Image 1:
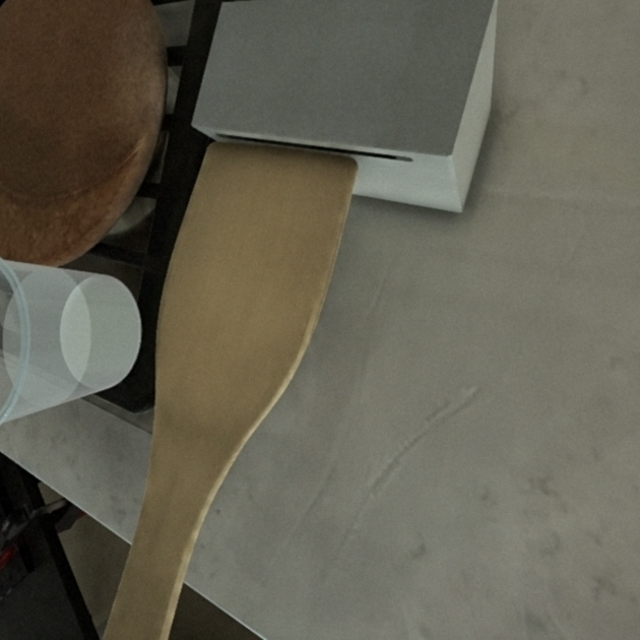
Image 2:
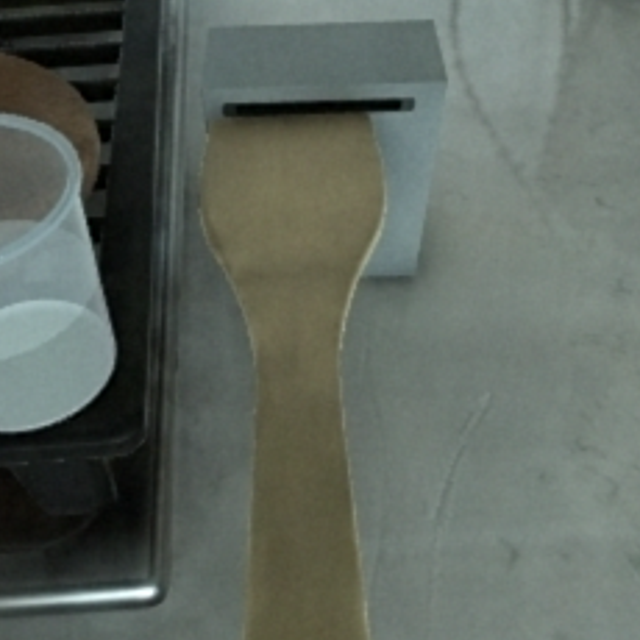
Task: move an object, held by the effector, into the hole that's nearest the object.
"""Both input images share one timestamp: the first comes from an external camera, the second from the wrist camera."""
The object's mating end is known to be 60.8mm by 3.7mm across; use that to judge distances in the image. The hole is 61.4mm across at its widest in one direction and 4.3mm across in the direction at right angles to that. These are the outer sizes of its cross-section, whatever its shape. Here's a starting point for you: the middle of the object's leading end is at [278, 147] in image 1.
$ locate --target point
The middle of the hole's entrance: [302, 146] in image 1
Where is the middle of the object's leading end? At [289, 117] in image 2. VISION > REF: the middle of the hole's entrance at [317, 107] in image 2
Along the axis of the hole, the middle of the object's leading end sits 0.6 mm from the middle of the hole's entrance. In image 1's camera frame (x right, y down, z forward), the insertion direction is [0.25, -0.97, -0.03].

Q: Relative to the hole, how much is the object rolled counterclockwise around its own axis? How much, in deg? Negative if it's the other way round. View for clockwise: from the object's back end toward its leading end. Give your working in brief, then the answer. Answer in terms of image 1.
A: Across its leading end, its midline runs from [216, 140] to [353, 155]
Matched to the hole, that would run from [215, 139] to [354, 155]
So it's rolled about 1° counterclockwise
So: 1

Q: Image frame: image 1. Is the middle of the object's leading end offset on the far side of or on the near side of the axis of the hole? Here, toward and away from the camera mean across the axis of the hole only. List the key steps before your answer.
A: Image 1: leading end at [278, 147], hole at [302, 146]
Image 2: leading end at [289, 117], hole at [317, 107]
Let g be the gap along the axis, d the offset away from image 1's camera, and s the offset to the right in image 1
s ≈ -8.0 mm
In image 1 it looks 2.3 mm out along the axis: 0.97 g + 0.23 d + 0.01 s = 2.3
In image 2 it looks 2.5 mm out along the axis: 0.47 g + 0.76 d + 0.45 s = 2.5
Solving: g = 0.6 mm, d = 7.6 mm
So: far side

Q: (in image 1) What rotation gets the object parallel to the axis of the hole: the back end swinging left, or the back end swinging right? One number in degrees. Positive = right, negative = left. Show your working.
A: Leading end at [278, 147]
50 mm back along its center line: [239, 284]
If it were straight, that would be at [242, 284]
The difference has a component of 3.0 px left
At about 2.85 px/mm, that's 3.0 / 2.85 = 1.1 mm
Its back end leans asin(1.1 / 50) = 1° that way, so its leading end points right
So: 1

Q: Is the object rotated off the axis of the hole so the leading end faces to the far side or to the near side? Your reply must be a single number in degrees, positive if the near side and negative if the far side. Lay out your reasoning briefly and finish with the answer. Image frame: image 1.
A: If it were straight, the object would be seen about 77° from end-on
It's seen about 73° from end-on
Its back end leans 77 - 73 = 4° to the near side, so its leading end points to the far side
So: -4
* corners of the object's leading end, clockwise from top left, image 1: [214, 138], [352, 153], [354, 157], [218, 141]
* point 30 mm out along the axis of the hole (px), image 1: [279, 233]
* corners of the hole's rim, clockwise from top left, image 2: [234, 103], [402, 98], [401, 110], [235, 115]
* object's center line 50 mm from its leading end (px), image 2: [292, 190]
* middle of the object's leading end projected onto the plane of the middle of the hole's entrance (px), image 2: [289, 117]
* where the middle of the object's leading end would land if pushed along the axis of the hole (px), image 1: [279, 145]

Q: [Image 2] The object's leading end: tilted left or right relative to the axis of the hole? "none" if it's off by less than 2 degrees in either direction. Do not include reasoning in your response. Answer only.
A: none

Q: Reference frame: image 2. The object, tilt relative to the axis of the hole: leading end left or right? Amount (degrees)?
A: left, 1 degree

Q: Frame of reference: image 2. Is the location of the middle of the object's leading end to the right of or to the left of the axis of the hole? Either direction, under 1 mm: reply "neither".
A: left

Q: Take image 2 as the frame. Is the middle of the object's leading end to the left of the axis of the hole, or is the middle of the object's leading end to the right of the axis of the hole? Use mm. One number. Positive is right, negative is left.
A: -10.7

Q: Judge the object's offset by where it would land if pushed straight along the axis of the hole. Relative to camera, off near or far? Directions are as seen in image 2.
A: Far

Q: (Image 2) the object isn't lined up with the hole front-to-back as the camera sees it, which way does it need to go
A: forward, toward the camera
